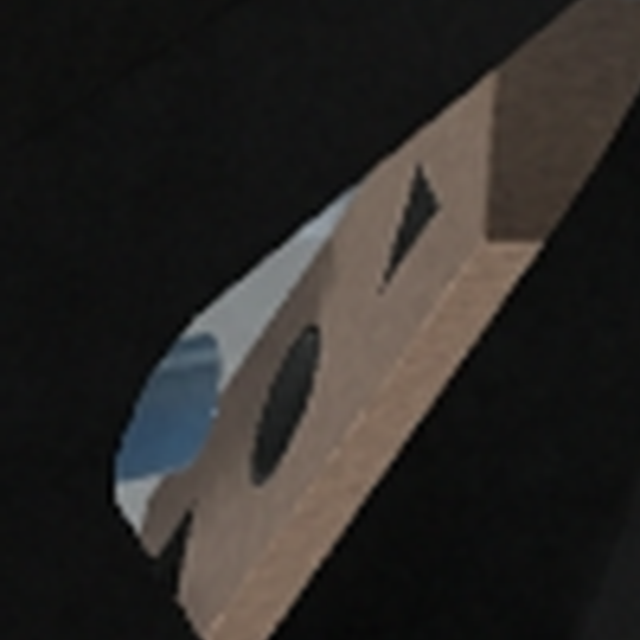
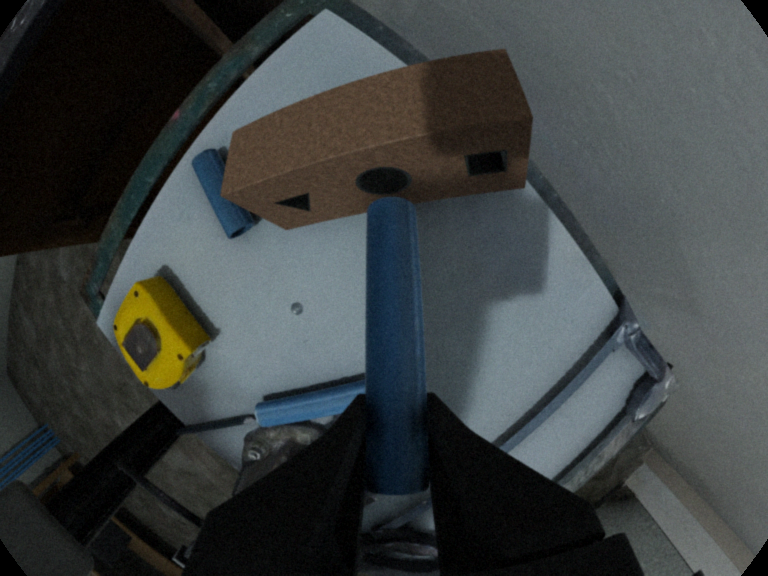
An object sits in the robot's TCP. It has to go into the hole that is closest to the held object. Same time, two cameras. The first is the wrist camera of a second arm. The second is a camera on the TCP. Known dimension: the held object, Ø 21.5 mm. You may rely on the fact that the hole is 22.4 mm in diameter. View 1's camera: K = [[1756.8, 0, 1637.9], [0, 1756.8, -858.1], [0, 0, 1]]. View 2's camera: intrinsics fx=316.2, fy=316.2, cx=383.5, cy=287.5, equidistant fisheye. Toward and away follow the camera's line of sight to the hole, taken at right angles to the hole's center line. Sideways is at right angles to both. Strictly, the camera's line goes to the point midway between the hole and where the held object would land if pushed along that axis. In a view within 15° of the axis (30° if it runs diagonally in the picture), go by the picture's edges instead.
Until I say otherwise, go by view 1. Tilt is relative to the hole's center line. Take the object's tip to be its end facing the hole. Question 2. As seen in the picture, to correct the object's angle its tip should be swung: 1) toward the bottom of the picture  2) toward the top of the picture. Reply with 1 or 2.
1
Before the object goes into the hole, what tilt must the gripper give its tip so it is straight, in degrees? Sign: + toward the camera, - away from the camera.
+5°
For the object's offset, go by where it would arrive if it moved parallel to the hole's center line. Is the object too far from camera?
Yes
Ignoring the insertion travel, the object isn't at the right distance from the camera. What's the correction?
Bring it closer to the camera.
